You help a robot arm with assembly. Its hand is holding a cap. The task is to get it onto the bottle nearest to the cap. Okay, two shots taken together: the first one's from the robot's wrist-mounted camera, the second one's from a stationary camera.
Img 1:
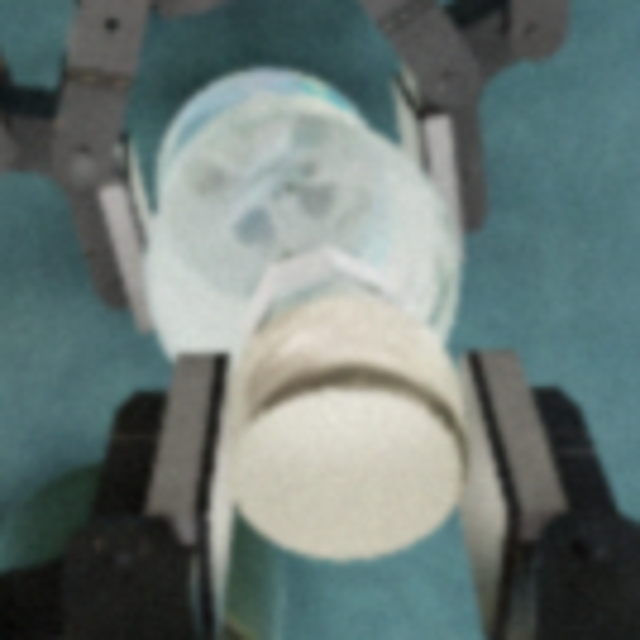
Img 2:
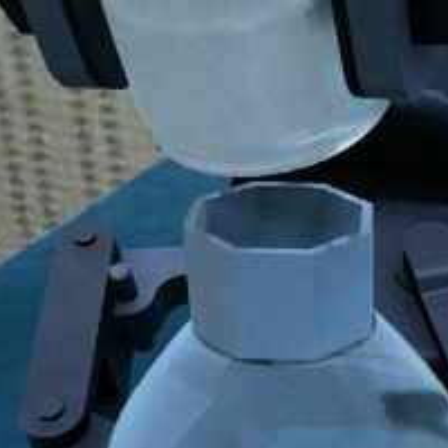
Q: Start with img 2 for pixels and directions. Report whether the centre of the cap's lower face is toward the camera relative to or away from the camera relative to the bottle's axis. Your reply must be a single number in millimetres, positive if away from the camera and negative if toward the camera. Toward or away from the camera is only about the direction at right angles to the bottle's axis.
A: -0.2
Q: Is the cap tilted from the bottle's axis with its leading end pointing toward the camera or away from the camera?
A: away
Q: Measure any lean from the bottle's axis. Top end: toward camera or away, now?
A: toward
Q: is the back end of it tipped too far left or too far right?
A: left
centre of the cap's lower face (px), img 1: [343, 387]
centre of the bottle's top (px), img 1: [332, 353]
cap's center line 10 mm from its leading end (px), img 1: [346, 434]
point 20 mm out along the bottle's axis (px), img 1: [348, 399]
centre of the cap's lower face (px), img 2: [273, 103]
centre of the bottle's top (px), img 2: [280, 214]
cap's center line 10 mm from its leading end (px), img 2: [252, 29]
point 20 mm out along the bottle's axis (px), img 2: [272, 60]
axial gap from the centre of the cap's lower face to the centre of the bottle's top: 14.8 mm
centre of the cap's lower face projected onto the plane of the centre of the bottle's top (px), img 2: [279, 215]
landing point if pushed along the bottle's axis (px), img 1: [331, 354]
